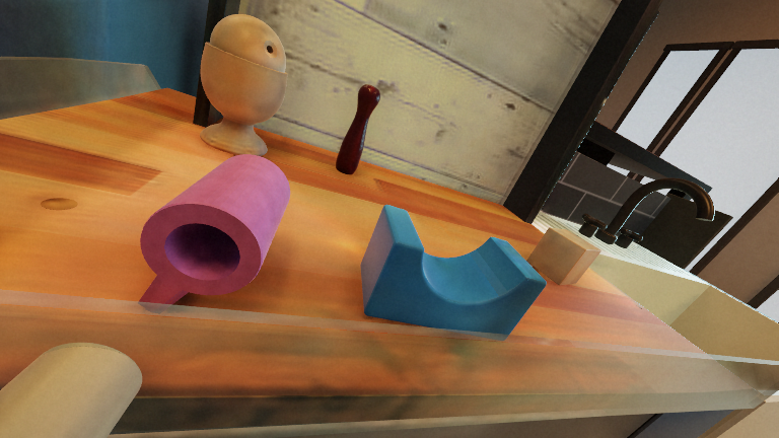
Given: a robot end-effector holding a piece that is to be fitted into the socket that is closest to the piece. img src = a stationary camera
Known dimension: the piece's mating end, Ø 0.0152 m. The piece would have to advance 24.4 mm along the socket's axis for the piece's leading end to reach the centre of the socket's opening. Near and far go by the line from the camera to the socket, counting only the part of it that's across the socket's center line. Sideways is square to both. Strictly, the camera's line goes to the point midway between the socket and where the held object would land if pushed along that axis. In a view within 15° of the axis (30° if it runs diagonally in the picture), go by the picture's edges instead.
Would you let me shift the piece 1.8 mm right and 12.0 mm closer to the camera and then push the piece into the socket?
Not yet. Swing the piece's back end 2° right and 3° farther from the camera, pivoting on its leading end. Then make that move, and push it straight in.
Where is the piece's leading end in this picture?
[92, 373]
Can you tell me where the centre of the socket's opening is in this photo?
[203, 253]
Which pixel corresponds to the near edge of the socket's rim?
[222, 230]
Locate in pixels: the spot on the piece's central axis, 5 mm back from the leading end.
[67, 402]
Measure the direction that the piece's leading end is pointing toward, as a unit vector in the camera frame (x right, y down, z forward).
[-0.15, -0.39, 0.91]
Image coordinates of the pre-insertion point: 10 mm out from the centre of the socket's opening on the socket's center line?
[182, 280]
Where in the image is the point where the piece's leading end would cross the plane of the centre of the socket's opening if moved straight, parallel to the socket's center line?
[169, 281]
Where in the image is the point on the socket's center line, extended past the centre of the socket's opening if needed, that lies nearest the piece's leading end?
[138, 336]
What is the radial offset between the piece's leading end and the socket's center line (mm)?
12.2
